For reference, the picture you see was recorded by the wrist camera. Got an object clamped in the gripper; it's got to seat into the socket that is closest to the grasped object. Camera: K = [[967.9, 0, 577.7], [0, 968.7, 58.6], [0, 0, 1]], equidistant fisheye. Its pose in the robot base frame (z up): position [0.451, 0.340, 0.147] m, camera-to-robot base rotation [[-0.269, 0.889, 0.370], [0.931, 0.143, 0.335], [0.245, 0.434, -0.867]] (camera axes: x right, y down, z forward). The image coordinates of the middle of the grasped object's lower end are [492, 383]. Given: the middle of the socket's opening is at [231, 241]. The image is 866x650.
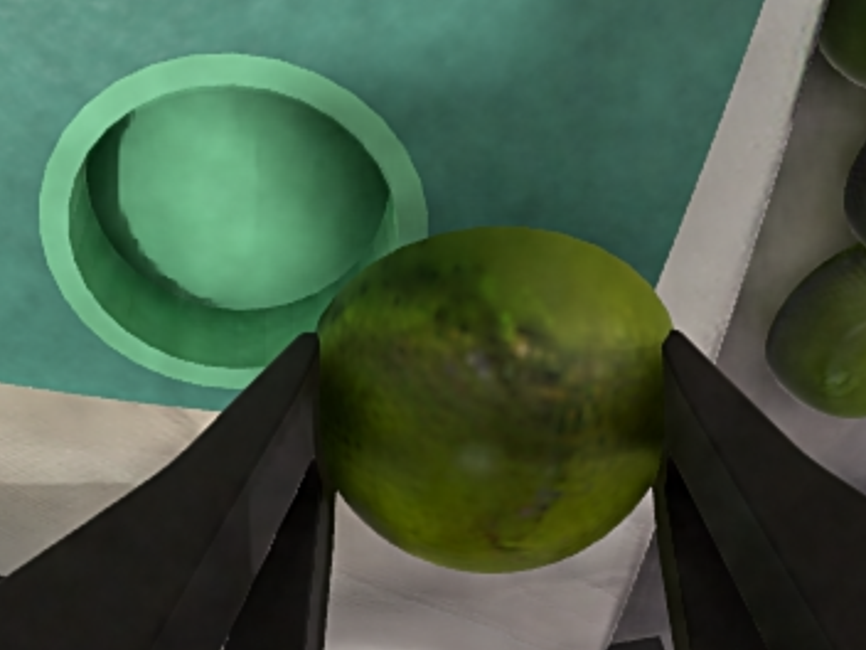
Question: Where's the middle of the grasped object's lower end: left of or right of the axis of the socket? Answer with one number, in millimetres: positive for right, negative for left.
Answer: 31
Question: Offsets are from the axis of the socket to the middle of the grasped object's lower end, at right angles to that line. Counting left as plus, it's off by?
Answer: -31 mm
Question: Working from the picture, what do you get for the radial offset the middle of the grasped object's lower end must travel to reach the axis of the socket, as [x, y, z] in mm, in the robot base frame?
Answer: [1.0, -31.9, 0.0]
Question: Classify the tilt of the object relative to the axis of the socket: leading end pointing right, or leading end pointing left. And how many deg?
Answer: Right, 8°
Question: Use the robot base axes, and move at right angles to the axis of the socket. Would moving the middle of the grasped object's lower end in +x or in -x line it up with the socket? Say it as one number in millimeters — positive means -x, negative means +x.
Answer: -1
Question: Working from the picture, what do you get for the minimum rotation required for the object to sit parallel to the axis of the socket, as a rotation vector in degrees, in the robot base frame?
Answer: [-8, 1, 0]
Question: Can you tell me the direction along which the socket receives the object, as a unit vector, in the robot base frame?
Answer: [0.00, 0.00, -1.00]
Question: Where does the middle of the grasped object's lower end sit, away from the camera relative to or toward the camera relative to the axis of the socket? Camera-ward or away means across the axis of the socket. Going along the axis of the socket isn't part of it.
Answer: Away
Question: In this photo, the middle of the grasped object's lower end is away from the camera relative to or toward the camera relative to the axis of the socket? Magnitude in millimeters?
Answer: Away, 6 mm
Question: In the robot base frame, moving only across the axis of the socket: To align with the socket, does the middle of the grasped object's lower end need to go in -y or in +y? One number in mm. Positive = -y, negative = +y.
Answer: 32
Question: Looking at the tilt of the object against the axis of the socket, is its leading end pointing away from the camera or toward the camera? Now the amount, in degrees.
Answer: Away, 2°
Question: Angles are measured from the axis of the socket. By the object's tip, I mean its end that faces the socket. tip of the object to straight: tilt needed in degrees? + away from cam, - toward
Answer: -2°
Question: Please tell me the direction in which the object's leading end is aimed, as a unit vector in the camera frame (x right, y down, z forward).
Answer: [-0.12, -0.40, 0.91]
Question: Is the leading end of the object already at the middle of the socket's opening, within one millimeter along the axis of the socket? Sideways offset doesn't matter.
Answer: No
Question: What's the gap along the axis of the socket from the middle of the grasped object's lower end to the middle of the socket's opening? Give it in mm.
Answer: 25 mm
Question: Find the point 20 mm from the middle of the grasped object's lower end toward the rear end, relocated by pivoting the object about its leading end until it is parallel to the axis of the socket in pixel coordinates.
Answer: [527, 513]
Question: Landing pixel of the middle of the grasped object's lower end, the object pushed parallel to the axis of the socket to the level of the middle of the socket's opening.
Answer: [461, 260]
